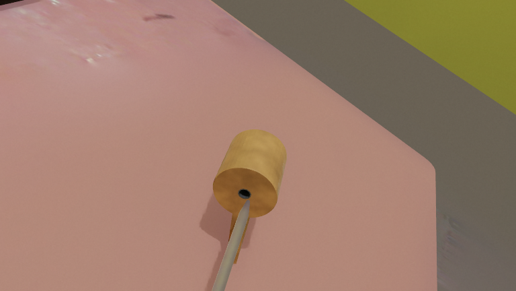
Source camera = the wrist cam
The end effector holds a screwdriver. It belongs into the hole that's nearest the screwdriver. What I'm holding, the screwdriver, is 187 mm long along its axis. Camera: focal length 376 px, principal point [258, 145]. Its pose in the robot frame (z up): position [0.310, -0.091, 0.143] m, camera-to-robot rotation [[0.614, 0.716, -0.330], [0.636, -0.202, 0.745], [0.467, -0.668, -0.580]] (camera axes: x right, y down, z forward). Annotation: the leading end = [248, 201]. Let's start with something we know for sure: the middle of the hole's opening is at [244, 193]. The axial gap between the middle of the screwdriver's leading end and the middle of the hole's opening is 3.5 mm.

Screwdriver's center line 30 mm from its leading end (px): [229, 258]
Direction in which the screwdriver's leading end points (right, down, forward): [0.21, -0.58, 0.79]
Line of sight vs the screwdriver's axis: 46.4°
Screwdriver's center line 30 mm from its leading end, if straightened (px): [230, 257]
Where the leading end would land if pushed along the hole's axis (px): [250, 195]
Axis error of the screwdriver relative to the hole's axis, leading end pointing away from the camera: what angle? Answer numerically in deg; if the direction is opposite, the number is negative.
-1.5
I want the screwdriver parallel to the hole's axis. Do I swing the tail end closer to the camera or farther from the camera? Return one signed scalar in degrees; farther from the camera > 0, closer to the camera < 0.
-1.5
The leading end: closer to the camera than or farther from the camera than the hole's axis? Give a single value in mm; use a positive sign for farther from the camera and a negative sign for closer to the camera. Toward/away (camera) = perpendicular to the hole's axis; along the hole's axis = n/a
0
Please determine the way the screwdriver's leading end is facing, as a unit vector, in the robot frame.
[-0.54, 0.84, 0.03]
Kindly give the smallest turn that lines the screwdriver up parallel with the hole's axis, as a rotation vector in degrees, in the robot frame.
[-1, -1, 0]
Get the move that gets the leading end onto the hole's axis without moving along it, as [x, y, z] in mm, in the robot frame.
[-2.1, -1.4, -0.6]
